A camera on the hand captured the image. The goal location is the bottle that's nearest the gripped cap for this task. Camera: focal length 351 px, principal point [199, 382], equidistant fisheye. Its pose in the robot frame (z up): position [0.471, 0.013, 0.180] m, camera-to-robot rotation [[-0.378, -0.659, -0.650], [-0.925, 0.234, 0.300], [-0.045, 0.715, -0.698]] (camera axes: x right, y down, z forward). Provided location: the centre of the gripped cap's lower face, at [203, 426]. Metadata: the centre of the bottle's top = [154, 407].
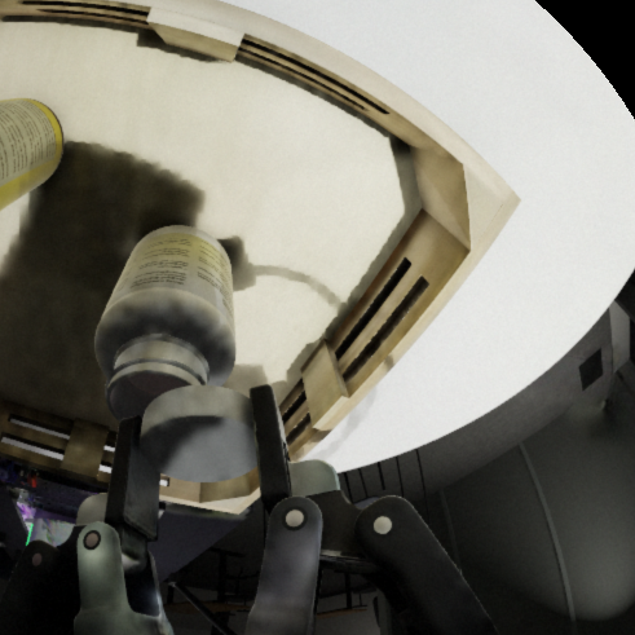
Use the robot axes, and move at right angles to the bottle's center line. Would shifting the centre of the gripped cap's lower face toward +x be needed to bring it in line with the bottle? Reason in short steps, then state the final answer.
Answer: Move to the right ≈ -17.0 mm, along [-0.48, -0.88, 0.00]
Move further from the camera ≈ 0.2 mm, along [-0.88, 0.48, 0.00]
x: -17.0 × -0.48 + 0.2 × -0.88 = 8.0 mm
=> yes
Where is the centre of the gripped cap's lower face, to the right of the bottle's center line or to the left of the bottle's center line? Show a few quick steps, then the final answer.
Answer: Leading end at [203, 426], bottle at [154, 407]
Gap along the axis ≈ 6.1 mm
Pushed straight on, it lands at [203, 412]
Its miss has a component of 49.5 px to the right
Scale that way ≈ 2.91 px/mm
Offset = 49.5 / 2.91 = 17.0 mm
=> right
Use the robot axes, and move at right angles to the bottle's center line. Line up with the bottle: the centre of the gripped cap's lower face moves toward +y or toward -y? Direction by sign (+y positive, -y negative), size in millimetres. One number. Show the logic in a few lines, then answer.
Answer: Move to the right ≈ -17.0 mm, along [-0.48, -0.88, 0.00]
Move further from the camera ≈ 0.2 mm, along [-0.88, 0.48, 0.00]
y: -17.0 × -0.88 + 0.2 × 0.48 = 15.1 mm
=> +15.1
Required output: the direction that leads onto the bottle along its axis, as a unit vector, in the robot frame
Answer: [0.00, 0.00, -1.00]
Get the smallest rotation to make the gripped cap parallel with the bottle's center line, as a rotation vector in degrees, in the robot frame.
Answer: [-1, 1, 0]
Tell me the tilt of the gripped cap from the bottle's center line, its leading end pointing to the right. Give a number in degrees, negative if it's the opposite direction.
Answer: -1
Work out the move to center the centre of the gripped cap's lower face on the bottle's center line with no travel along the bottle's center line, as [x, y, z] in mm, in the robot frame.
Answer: [8.0, 15.0, 0.0]
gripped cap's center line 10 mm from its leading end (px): [202, 451]
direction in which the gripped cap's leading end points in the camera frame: [0.03, -0.72, 0.69]
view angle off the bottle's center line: 51°
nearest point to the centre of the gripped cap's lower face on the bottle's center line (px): [152, 420]
